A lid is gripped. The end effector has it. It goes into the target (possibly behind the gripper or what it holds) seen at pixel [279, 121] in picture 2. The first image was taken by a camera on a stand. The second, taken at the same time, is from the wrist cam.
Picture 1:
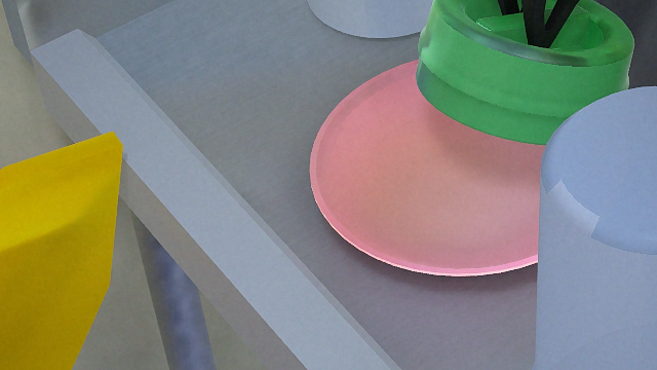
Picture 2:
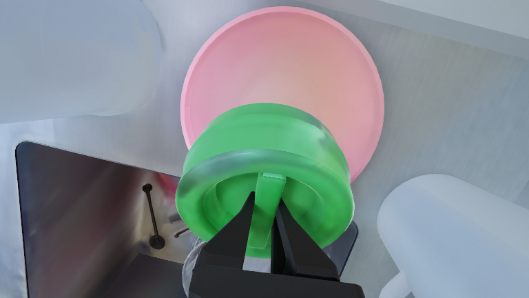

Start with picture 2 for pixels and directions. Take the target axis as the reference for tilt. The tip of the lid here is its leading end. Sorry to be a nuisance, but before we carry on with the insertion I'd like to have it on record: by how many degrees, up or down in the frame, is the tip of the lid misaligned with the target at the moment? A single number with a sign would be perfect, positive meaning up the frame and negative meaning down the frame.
+23°
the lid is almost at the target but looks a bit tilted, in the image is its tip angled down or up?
its tip is angled up.
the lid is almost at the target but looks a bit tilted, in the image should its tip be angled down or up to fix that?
its tip should be angled down.
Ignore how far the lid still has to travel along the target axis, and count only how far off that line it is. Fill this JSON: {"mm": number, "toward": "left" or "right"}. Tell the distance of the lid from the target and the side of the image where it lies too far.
{"mm": 10.7, "toward": "left"}
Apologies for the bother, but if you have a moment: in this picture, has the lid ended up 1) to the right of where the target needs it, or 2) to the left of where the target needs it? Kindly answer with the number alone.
2
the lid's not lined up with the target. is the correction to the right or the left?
to the right
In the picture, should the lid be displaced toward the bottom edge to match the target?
No
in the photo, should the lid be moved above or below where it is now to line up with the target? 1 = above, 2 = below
1
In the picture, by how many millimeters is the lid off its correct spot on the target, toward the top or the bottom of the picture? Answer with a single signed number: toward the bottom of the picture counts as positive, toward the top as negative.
+34.5 mm
